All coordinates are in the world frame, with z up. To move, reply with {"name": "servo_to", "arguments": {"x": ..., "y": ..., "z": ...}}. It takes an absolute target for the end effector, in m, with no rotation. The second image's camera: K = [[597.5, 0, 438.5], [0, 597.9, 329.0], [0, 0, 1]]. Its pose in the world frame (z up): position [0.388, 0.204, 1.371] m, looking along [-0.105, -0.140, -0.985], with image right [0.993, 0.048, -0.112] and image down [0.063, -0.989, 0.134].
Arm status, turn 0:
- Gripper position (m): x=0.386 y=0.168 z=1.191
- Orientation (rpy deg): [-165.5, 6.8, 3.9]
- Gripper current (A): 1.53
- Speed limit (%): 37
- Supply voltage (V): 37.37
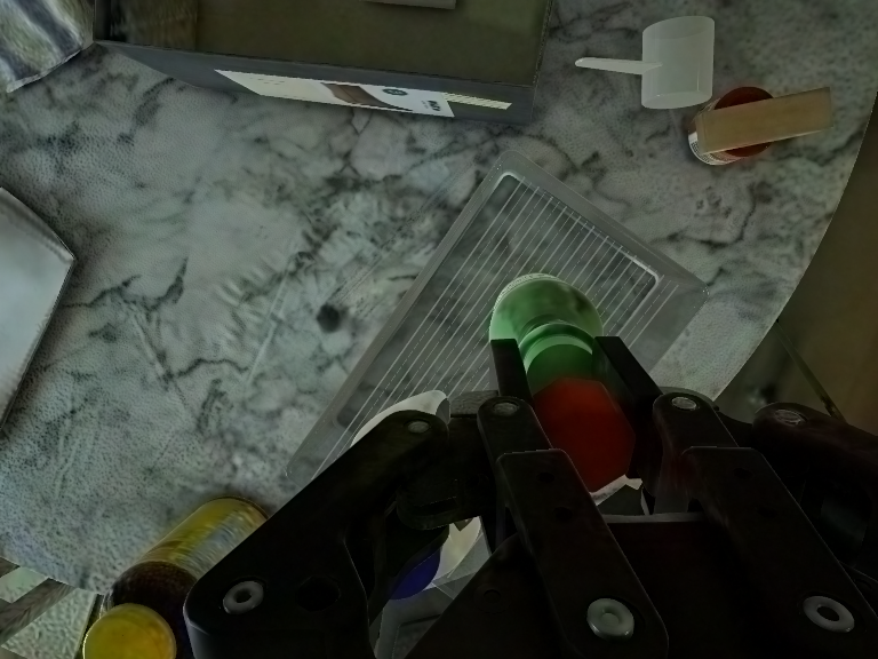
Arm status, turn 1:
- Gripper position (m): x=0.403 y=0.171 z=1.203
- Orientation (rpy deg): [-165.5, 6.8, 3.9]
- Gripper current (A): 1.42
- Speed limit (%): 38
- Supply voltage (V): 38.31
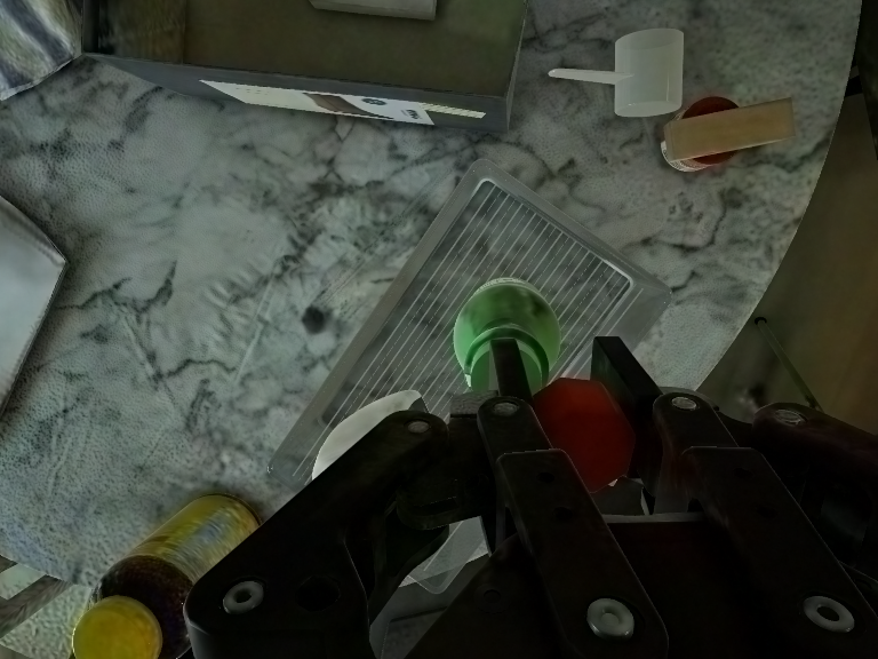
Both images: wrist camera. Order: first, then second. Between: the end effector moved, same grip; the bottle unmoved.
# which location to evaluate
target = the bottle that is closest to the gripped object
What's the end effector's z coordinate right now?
1.203 m
